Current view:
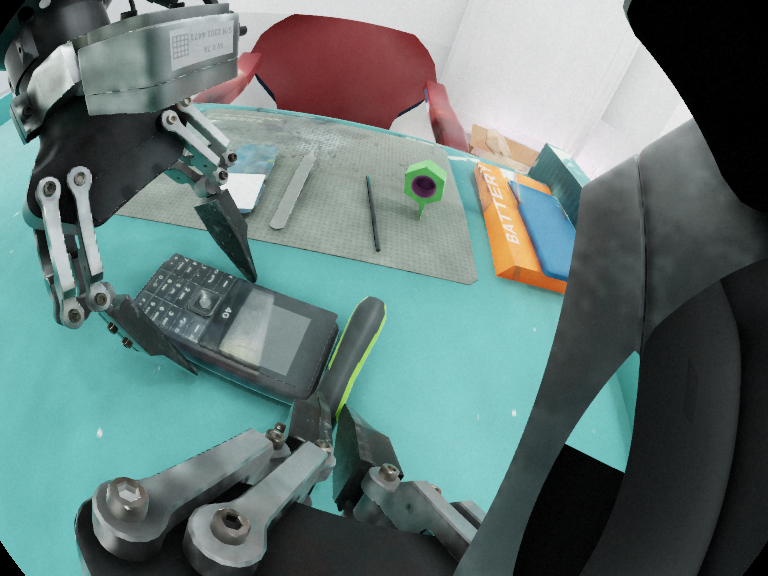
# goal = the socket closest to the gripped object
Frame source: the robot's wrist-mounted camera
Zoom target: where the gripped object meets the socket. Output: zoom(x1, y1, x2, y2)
zoom(230, 110, 530, 410)
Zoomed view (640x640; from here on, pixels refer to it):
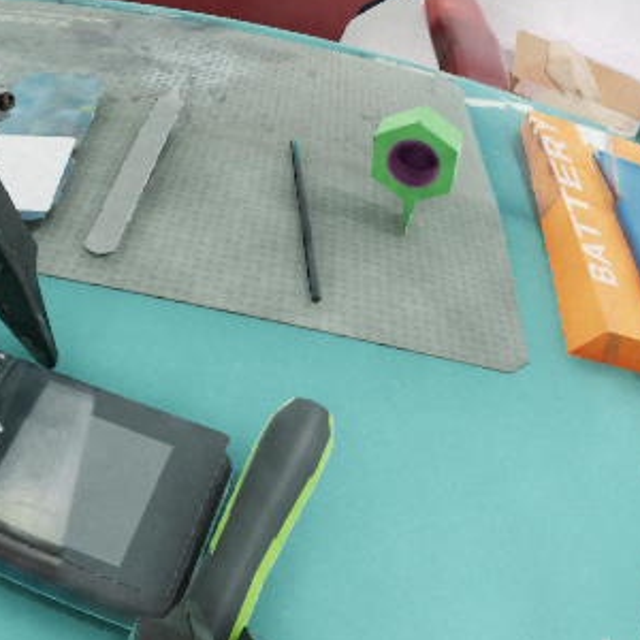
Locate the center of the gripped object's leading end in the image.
(312, 407)
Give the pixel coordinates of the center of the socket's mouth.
(413, 164)
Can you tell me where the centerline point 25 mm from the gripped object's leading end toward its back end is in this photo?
(271, 494)
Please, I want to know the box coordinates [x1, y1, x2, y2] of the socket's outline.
[388, 141, 438, 185]
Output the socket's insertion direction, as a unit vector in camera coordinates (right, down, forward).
[0.28, -0.69, 0.67]
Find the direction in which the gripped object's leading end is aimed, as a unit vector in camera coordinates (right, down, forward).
[0.38, -0.80, 0.45]
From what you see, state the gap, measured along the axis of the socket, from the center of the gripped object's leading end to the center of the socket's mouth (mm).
135
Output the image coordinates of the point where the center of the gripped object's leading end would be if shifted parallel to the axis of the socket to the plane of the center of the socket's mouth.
(414, 165)
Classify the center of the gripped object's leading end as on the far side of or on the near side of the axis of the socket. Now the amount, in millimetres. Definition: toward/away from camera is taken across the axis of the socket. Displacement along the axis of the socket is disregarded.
0 mm
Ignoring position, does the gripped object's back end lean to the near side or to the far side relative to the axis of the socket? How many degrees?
15° to the far side
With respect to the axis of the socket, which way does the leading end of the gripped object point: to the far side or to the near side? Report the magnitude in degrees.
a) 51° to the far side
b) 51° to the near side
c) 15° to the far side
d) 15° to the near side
d
